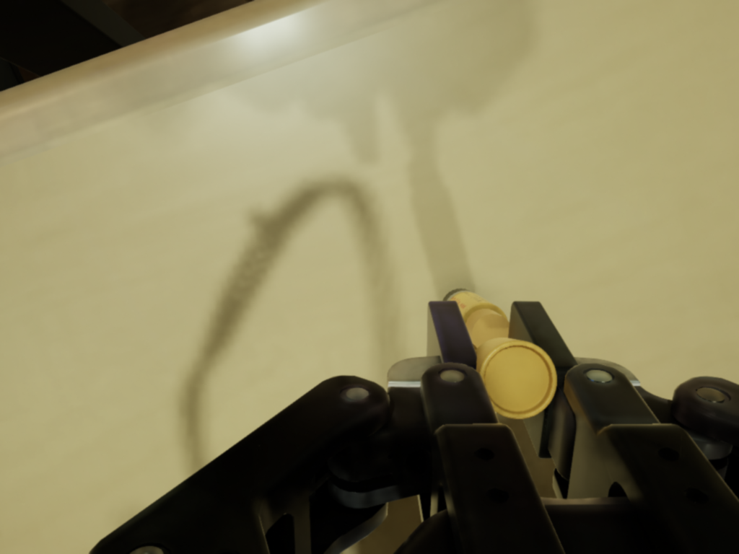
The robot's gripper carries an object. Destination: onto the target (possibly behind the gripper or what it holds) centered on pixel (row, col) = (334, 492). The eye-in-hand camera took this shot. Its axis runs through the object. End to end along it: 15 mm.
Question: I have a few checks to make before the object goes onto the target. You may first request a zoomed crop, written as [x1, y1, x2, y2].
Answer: [390, 250, 590, 450]
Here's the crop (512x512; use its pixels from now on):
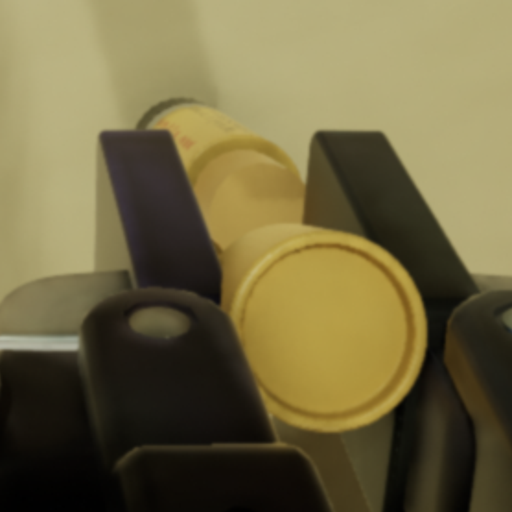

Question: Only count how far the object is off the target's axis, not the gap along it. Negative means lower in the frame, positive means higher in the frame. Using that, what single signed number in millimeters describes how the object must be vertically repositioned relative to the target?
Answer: +1.8 mm

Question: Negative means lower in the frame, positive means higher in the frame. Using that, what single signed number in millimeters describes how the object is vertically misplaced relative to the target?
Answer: -1.8 mm

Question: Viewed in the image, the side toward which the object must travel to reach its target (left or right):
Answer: Right

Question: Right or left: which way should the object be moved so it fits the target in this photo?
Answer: right

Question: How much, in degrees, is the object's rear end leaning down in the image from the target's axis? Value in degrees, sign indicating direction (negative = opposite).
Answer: -7

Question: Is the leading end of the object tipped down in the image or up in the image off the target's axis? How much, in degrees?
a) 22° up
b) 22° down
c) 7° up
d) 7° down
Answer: d
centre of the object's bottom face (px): (287, 313)
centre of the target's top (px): (262, 215)
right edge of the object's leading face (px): (377, 313)
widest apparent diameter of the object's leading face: 182 px
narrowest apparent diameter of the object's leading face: 177 px
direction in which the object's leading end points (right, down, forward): [-0.01, 0.05, 1.00]

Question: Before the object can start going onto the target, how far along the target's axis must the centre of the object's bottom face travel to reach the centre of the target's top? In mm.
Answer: Unclear when looking along the axis: probably 26 to 46 mm. A look from the side would help.
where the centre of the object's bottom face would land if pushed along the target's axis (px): (210, 232)
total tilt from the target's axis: 7°
